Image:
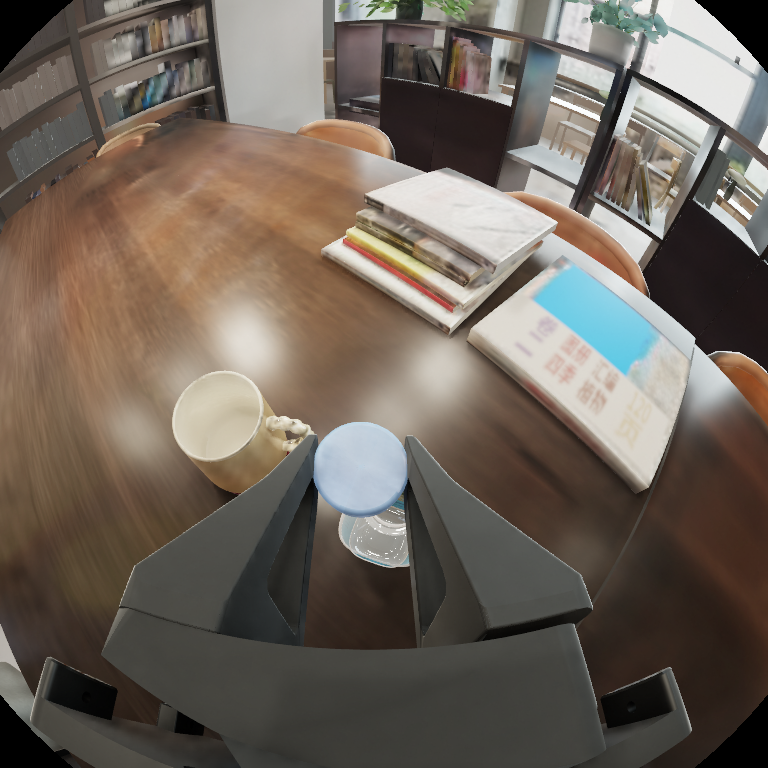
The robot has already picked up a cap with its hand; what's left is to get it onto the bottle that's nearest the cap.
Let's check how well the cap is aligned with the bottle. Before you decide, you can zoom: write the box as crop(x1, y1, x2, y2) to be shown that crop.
crop(240, 340, 480, 580)
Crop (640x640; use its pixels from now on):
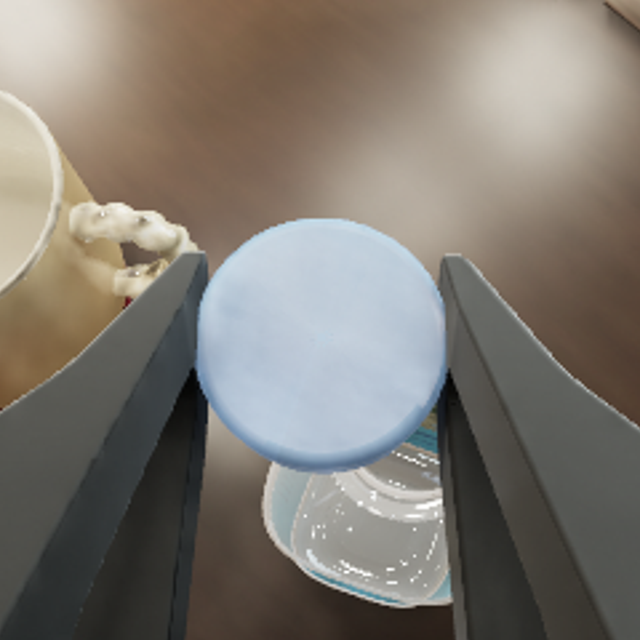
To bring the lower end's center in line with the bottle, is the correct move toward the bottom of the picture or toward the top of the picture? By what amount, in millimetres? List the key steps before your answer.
Lower end at (323, 359), bottle at (418, 418)
Gap along the axis ≈ 36.9 mm
Pushed straight on, it lands at (326, 421)
Its miss has a component of 4.4 px toward the bottom of the picture
Scale that way ≈ 5.62 px/mm
Offset = 4.4 / 5.62 = 0.8 mm
=> Up, 0.8 mm
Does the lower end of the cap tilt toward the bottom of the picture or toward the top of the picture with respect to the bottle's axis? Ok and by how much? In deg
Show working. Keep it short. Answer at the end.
Lower end at (323, 359)
10 mm back along its center line: (322, 346)
If it were straight, that would be at (322, 335)
The difference has a component of 10.6 px toward the bottom of the picture
At about 7.71 px/mm, that's 10.6 / 7.71 = 1.4 mm
Its top leans asin(1.4 / 10) = 8° that way, so its lower end points toward the top of the picture
=> Up, 8°
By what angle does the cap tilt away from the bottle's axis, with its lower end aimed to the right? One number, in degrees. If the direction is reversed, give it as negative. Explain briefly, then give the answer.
Lower end at (323, 359)
10 mm back along its center line: (322, 346)
If it were straight, that would be at (322, 335)
The difference has a component of 0.2 px to the right
At about 8.19 px/mm, that's 0.2 / 8.19 = 0.0 mm
Its top leans asin(0.0 / 10) = 0° that way
=> 0
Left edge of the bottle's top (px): (339, 417)
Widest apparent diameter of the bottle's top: 157 px
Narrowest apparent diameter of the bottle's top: 148 px
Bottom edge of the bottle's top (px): (419, 495)
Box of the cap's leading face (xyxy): [209, 249, 438, 473]
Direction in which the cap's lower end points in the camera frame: [-0.05, 0.41, 0.91]
